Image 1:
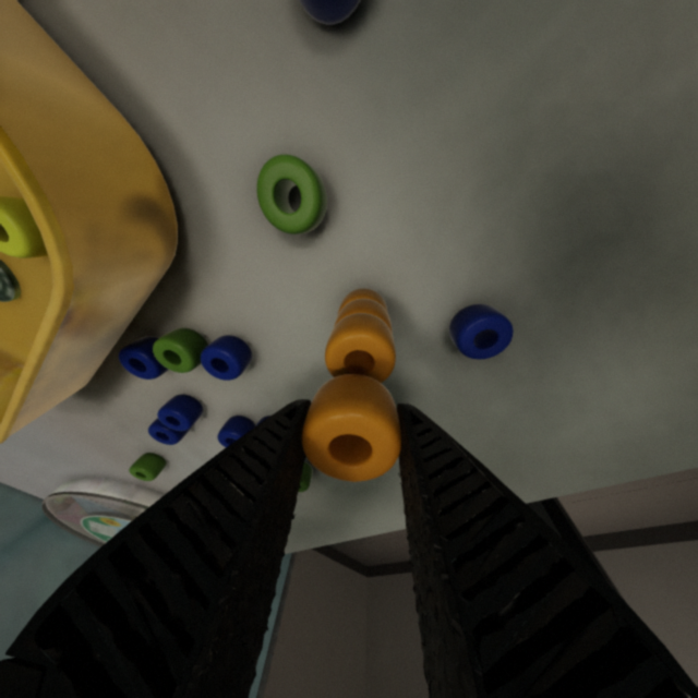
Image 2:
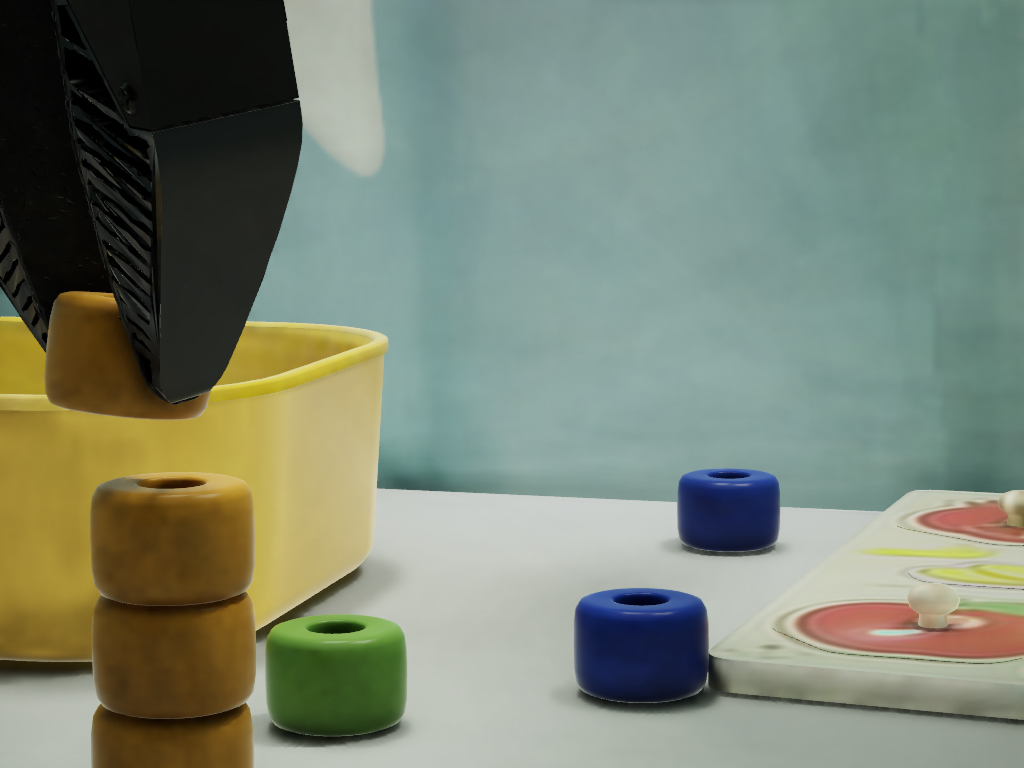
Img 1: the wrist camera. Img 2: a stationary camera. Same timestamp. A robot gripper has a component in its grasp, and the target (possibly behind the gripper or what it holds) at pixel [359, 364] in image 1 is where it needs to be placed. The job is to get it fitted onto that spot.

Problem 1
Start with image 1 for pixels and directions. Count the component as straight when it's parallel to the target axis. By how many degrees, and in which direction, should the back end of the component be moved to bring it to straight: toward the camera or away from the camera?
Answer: 7°, away from the camera

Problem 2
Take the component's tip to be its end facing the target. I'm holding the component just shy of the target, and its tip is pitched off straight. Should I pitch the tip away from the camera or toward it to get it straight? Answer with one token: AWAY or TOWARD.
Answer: TOWARD

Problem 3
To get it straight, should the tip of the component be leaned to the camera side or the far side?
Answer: Lean it 7° to the camera side.

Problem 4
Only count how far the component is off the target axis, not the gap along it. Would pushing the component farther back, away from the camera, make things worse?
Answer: Yes
